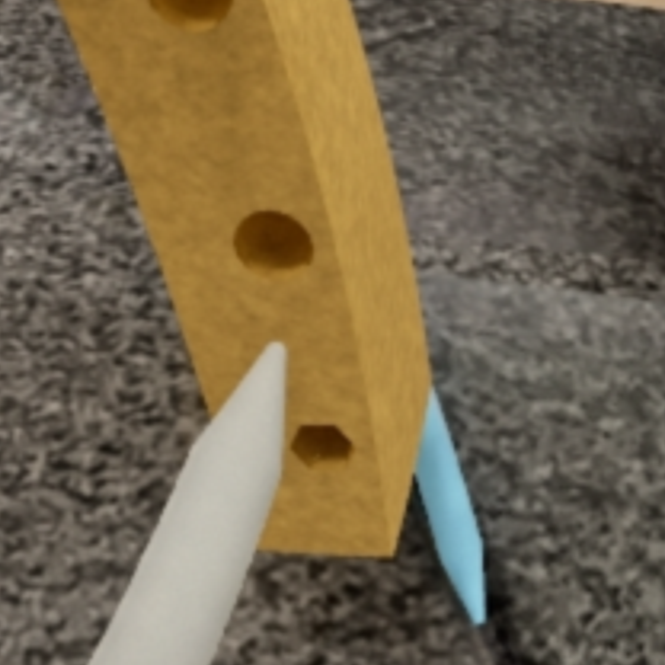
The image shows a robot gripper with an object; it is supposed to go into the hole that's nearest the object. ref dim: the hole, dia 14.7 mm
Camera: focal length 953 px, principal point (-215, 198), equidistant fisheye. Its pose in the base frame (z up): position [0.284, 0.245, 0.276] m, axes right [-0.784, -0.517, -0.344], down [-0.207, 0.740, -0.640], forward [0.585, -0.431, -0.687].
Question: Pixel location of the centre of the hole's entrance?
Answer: (273, 246)

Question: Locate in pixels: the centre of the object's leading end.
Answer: (276, 349)

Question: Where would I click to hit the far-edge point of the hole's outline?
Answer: (261, 278)

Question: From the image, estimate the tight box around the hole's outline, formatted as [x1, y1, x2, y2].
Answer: [233, 210, 313, 281]

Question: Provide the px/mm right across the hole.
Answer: 5.5

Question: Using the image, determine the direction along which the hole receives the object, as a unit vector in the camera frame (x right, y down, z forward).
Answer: [0.60, -0.52, 0.61]

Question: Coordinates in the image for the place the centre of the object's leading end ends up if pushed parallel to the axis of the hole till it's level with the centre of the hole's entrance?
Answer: (315, 239)

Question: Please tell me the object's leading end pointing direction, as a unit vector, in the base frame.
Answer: [0.02, -0.98, -0.19]

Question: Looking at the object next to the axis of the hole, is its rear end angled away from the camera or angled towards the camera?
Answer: Away

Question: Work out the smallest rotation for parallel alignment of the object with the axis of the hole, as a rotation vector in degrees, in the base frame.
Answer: [6, 0, -1]

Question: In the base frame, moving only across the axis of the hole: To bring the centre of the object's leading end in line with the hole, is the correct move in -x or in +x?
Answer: +x

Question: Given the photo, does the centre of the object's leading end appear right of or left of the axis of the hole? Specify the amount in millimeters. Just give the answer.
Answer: Right, 7 mm

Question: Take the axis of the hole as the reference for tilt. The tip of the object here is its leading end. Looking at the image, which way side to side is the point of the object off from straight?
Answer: Left

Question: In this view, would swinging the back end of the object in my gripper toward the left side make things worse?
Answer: No

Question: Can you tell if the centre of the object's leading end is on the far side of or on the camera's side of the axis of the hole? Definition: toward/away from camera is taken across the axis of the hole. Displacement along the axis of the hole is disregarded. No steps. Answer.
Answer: Camera's side
